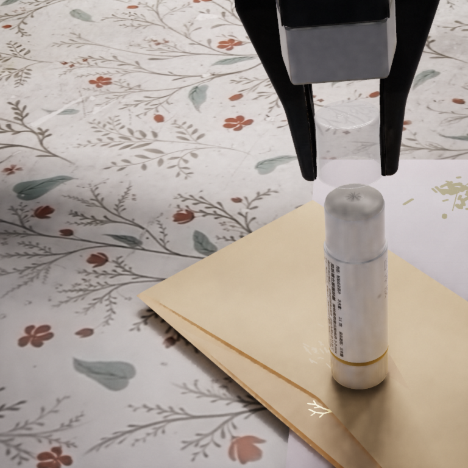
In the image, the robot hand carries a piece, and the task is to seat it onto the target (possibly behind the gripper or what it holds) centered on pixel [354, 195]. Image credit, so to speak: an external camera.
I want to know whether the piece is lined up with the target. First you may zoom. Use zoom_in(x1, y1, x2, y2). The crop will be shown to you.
zoom_in(270, 100, 430, 260)
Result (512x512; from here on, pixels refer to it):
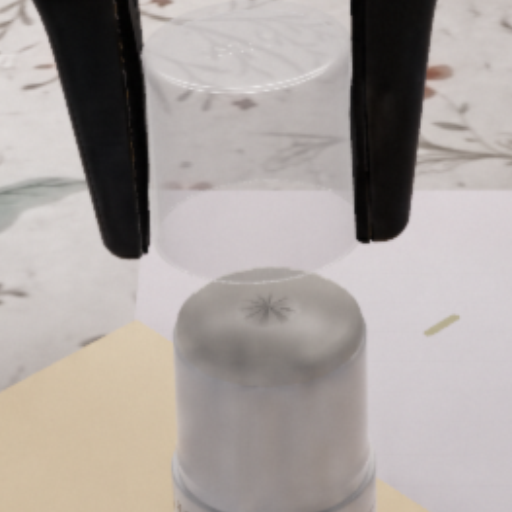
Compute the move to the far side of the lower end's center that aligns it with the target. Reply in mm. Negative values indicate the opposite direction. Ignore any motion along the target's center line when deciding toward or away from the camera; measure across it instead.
-9
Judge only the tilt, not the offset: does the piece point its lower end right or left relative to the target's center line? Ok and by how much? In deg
Right, 2°
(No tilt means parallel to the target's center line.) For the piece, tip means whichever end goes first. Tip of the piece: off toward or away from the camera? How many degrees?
Toward, 5°
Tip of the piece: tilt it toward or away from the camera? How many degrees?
Away, 5°
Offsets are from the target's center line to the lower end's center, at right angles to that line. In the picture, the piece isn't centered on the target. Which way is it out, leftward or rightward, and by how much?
Leftward, 1 mm
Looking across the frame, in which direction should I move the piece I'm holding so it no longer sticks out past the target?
To the right.
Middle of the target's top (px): [268, 306]
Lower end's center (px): [258, 230]
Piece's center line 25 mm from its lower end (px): [245, 46]
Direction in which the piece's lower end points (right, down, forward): [0.11, 0.84, 0.52]
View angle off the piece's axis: 61°
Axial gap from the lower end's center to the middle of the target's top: 5 mm
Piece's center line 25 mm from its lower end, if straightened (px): [253, 55]
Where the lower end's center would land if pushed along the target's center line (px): [259, 264]
